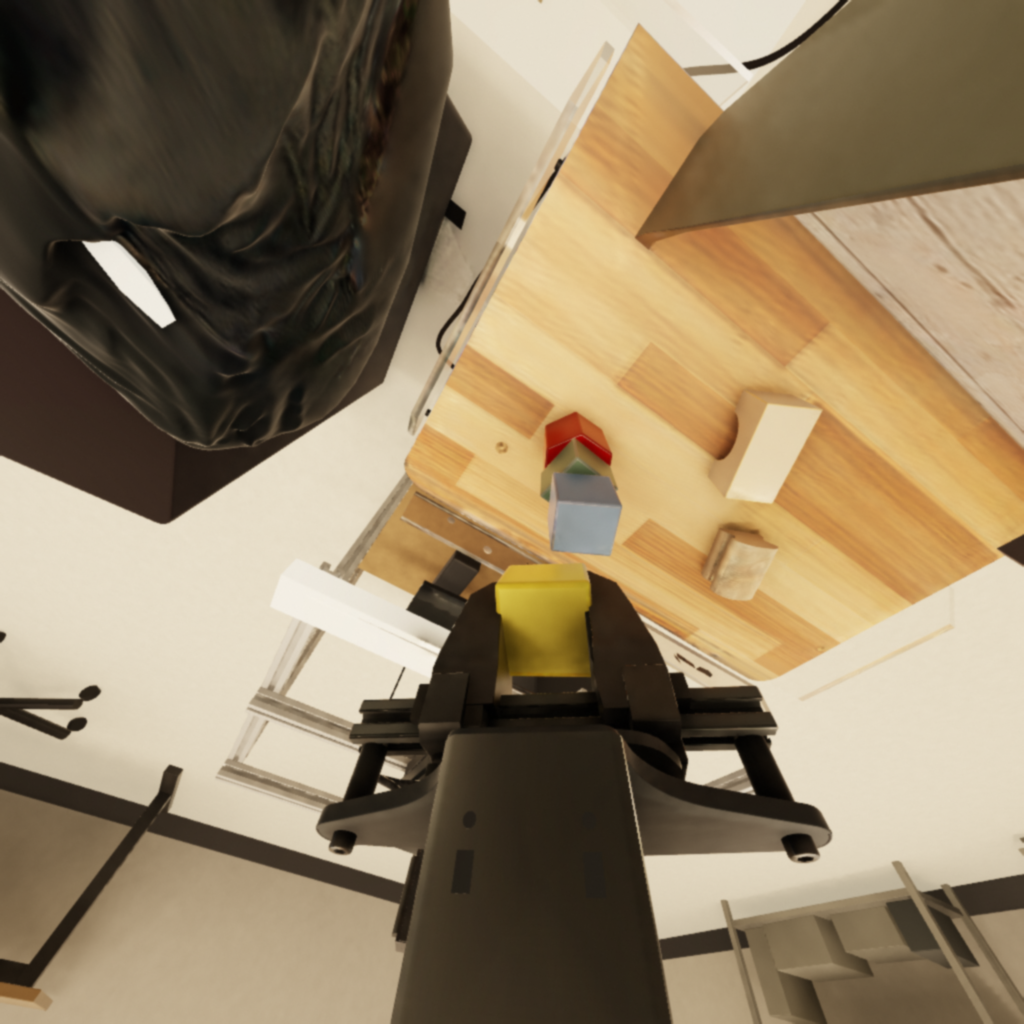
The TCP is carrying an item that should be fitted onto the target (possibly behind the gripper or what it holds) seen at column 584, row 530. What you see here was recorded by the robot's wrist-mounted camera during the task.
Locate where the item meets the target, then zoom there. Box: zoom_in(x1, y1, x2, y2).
zoom_in(370, 400, 680, 710)
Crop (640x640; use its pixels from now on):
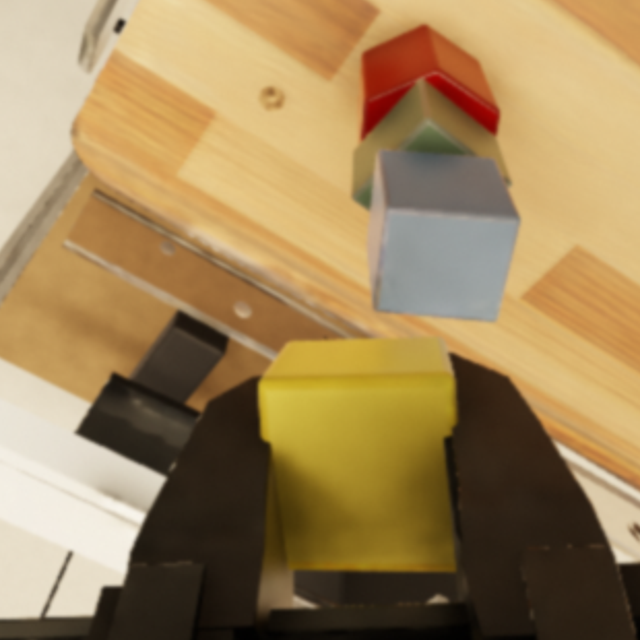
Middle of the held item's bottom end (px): [368, 417]
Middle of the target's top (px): [443, 268]
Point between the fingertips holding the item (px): [363, 417]
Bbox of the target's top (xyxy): [371, 207, 523, 325]
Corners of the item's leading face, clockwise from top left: [285, 340], [445, 334], [454, 496], [295, 496]
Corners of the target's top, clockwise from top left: [385, 207], [523, 218], [497, 325], [371, 314]
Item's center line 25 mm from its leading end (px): [358, 466]
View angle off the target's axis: 35°
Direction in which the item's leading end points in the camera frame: [0.16, -0.06, 0.99]
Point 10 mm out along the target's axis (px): [447, 295]
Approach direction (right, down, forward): [0.09, -0.53, 0.84]
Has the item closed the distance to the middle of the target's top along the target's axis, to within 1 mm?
No
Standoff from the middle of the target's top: 42.1 mm
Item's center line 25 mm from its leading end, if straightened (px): [368, 535]
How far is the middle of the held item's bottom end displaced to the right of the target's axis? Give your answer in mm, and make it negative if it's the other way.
-16.6
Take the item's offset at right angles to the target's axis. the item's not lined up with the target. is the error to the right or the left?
to the left
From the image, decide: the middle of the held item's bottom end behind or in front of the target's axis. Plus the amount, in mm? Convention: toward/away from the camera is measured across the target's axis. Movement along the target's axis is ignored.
Behind, 2.6 mm
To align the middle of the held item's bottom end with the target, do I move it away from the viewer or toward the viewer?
Toward
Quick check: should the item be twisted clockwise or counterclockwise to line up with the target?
clockwise
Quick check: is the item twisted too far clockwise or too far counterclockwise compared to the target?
counterclockwise
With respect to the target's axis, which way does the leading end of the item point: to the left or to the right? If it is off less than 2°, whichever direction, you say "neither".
neither
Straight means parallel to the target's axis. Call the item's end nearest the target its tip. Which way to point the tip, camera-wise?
Toward the camera.
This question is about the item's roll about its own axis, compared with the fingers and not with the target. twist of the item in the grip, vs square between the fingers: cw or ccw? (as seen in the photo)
cw
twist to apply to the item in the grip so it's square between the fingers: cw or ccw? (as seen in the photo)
ccw
